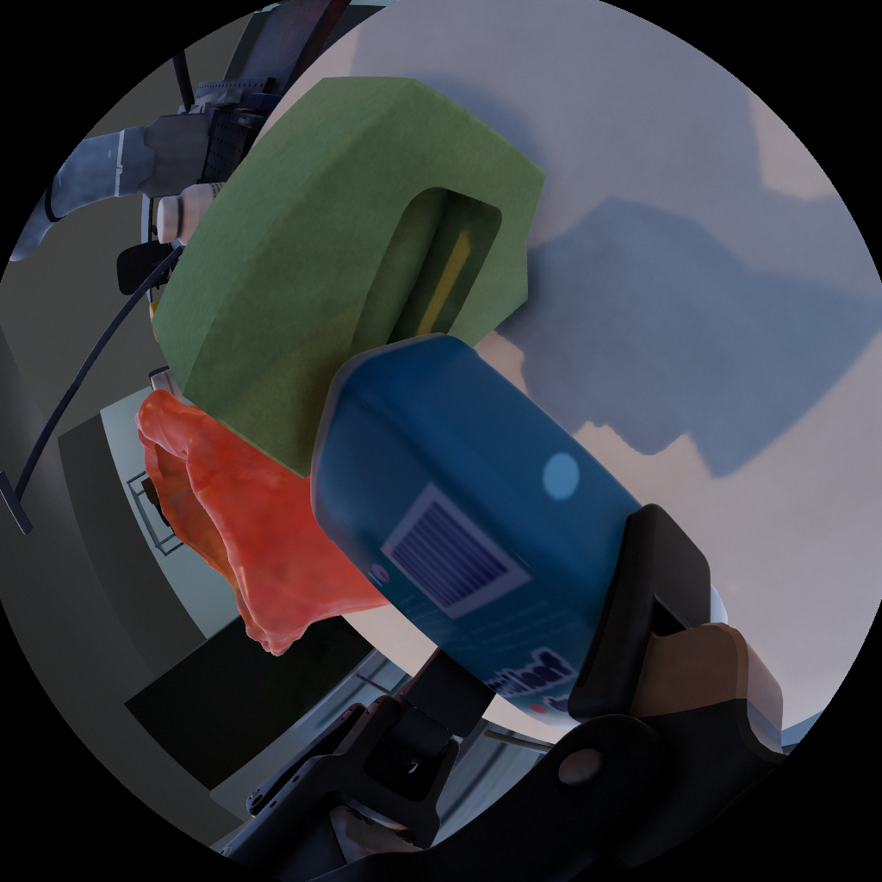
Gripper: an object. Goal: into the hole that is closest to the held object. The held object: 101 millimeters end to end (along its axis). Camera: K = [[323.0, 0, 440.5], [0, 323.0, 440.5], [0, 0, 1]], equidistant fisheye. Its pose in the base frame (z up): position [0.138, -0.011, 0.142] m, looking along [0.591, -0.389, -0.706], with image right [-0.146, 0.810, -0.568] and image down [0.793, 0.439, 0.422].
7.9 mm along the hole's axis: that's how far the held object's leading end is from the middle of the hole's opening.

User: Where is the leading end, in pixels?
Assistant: (361,428)
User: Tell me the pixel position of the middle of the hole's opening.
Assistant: (416,319)
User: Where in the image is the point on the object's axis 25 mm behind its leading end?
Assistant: (434,501)
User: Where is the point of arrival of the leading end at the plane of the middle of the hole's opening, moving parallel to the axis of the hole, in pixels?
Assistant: (341,408)
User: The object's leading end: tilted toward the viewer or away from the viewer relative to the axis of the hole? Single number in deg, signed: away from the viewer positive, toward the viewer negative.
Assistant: +1
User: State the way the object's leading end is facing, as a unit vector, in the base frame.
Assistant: [-0.31, -0.95, -0.02]
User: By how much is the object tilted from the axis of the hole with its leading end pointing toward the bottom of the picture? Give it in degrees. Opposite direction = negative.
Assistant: -1
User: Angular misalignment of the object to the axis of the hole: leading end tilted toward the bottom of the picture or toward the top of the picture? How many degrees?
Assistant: 1° up
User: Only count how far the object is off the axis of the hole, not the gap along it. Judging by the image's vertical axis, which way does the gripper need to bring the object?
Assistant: Up
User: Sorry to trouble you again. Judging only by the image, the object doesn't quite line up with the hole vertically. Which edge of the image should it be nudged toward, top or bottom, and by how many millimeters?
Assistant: Top, 28.9 mm
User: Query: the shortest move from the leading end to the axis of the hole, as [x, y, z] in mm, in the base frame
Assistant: [-21.5, 7.0, -18.1]
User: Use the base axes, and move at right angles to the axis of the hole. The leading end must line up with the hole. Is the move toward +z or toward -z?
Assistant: -z
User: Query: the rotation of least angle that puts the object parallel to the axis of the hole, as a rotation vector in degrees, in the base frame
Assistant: [-1, 0, 0]
